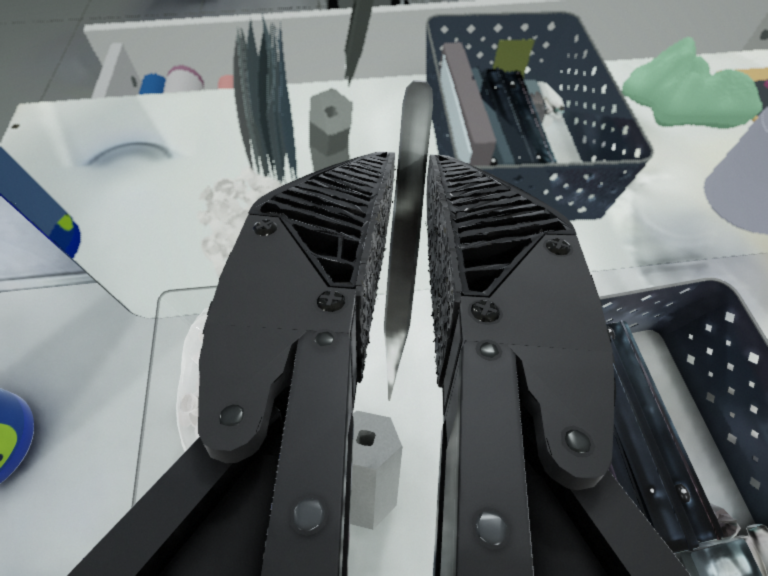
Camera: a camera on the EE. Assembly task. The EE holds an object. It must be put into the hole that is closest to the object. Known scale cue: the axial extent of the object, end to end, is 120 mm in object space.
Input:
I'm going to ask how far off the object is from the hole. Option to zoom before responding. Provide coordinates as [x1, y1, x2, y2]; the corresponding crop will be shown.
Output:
[310, 330, 460, 480]
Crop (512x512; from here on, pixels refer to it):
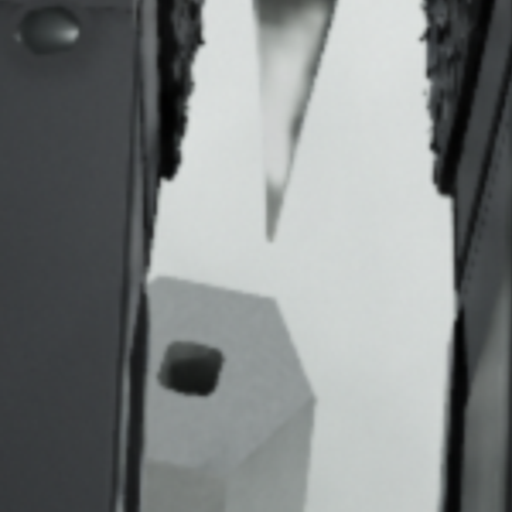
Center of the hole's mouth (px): (190,368)
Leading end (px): (274,222)
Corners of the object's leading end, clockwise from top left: (274,203), (284,204), (275,243), (264,241)
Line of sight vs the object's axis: 45°
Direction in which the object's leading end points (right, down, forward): [-0.06, 0.85, 0.53]
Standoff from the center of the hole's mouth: 32.0 mm
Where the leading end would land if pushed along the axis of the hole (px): (262,392)
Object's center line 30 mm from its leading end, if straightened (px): (288,32)
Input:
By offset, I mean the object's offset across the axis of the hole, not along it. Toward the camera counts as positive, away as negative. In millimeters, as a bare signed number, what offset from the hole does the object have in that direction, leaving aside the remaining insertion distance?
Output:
3.3
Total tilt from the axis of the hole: 1°
